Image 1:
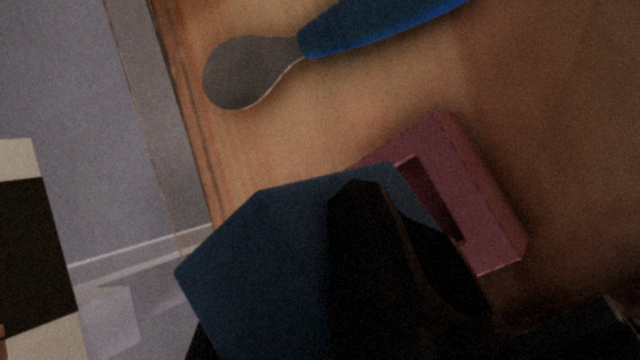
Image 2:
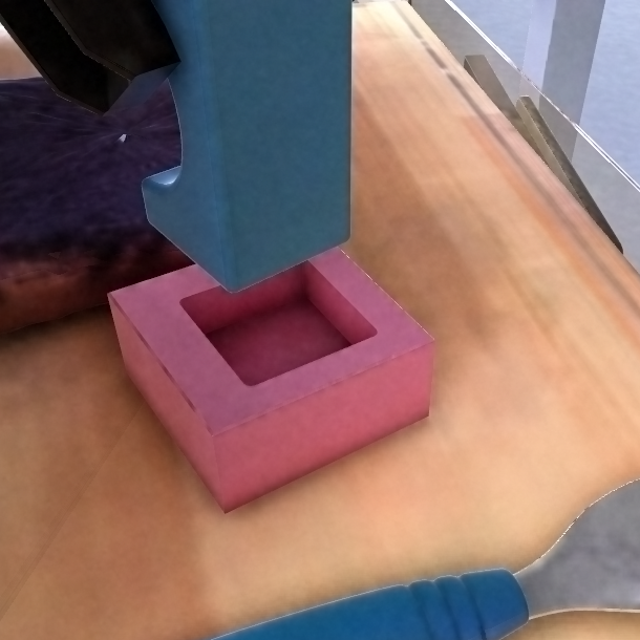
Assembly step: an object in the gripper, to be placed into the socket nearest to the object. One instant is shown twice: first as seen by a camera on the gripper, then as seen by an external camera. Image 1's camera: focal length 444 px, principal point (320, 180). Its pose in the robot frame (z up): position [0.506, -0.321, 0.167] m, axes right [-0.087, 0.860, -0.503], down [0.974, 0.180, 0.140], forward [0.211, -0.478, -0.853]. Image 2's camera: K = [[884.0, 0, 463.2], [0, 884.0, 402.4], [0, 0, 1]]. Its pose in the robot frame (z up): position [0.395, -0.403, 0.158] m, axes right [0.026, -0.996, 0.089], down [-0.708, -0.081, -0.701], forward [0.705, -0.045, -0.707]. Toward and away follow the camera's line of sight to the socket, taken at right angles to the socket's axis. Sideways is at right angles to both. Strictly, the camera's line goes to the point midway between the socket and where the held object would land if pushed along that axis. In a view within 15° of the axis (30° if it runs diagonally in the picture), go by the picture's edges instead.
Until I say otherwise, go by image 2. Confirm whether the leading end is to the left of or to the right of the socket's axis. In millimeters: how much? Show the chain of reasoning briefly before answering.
Leading end at (250, 233), socket at (278, 316)
Gap along the axis ≈ 24.3 mm
Pushed straight in, it lands at (259, 323)
Its miss has a component of 19.5 px to the left
Scale that way ≈ 4.53 px/mm
Offset = 19.5 / 4.53 = 4.3 mm
Answer: 4.3 mm left
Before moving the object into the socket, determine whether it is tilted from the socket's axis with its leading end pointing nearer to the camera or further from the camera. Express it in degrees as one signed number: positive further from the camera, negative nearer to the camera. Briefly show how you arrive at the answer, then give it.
If it were straight, the object would be seen about 55° from end-on
It's seen about 54° from end-on
Its rear end leans 55 - 54 = 1° nearer to the camera, so its leading end points further from the camera
Answer: 1
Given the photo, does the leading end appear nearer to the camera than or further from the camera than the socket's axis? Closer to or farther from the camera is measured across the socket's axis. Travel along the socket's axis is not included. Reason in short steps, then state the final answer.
Image 2: leading end at (250, 233), socket at (278, 316)
Image 1: leading end at (383, 229), socket at (399, 218)
Let g be the gap along the axis, d the offset away from image 2's camera, and s the offset to the right in image 2
s ≈ -4.3 mm
In image 2 it looks 17.4 mm out along the axis: 0.77 g + 0.64 d + 0.01 s = 17.4
In image 1 it looks 0.3 mm across the axis (down is positive): 0.87 d - 0.48 s = 0.3
Solving: g = 24.3 mm, d = -2.0 mm
Answer: Nearer
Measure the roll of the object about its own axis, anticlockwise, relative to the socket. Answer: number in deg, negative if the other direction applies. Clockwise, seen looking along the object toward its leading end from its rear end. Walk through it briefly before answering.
Across its leading end, its midline runs from (187, 259) to (308, 208)
Matched to the socket, that would run from (182, 254) to (313, 212)
So it's rolled about 7° anticlockwise
Answer: 7
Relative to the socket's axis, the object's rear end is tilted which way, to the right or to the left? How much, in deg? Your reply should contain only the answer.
0°
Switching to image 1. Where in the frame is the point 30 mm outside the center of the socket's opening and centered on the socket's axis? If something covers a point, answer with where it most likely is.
(362, 241)
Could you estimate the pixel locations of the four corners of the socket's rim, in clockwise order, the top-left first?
(339, 197), (414, 152), (468, 243), (385, 280)
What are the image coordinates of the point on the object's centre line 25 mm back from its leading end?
(343, 252)
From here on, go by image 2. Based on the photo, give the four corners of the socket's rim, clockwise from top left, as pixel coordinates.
(176, 300), (304, 256), (380, 333), (247, 388)
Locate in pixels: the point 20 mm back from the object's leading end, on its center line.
(242, 145)
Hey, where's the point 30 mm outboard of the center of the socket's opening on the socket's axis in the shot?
(269, 203)
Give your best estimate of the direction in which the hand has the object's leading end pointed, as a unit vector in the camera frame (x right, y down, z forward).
[-0.10, 0.69, 0.72]
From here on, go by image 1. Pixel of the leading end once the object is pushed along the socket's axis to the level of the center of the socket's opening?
(411, 212)
